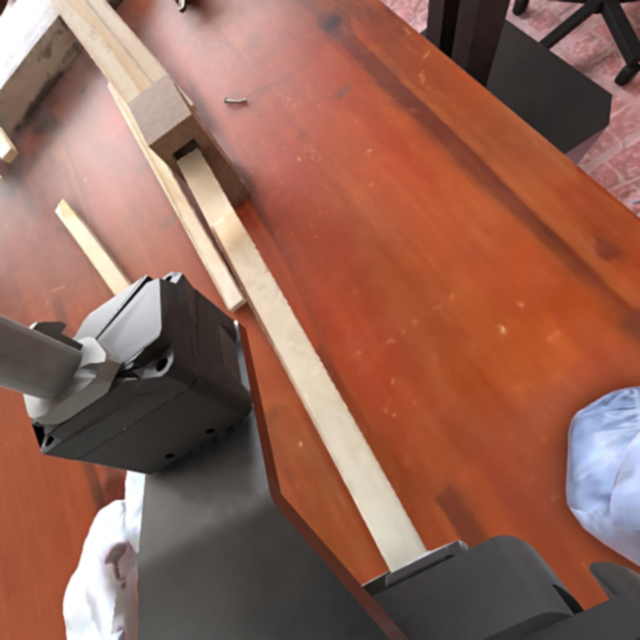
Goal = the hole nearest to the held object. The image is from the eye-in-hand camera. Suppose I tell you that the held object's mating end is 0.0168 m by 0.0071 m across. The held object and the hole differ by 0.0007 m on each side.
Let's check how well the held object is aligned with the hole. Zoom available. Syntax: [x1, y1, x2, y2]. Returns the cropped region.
[150, 120, 250, 220]
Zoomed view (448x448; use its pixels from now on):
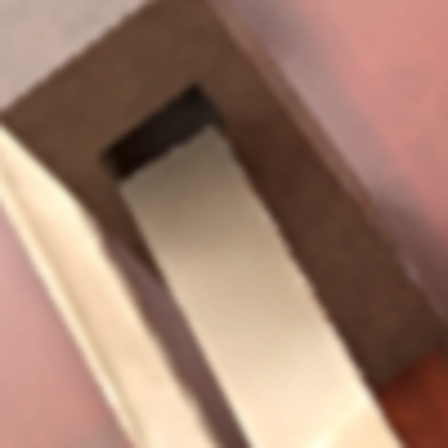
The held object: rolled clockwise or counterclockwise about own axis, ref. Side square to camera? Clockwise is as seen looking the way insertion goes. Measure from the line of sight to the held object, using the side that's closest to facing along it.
counterclockwise
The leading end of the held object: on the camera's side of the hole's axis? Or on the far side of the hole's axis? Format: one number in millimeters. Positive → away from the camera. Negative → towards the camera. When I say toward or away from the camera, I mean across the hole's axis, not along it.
3.7
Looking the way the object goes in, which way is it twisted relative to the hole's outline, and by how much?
Clockwise, 6°
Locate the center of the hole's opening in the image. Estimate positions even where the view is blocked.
(164, 142)
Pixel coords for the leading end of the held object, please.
(176, 168)
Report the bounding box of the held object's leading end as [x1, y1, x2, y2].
[113, 122, 236, 213]
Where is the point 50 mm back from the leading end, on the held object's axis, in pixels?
(310, 416)
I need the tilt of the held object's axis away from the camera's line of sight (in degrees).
38 deg
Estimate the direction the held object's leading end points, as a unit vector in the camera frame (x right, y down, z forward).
[-0.49, -0.82, 0.30]
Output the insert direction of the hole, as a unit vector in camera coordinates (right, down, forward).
[-0.49, -0.82, 0.31]
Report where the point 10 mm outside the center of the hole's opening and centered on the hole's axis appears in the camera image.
(189, 188)
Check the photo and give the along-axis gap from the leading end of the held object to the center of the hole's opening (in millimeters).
0.8 mm
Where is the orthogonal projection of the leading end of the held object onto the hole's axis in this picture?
(166, 146)
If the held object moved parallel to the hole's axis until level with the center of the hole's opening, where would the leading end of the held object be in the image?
(174, 165)
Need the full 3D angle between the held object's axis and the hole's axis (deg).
1 deg
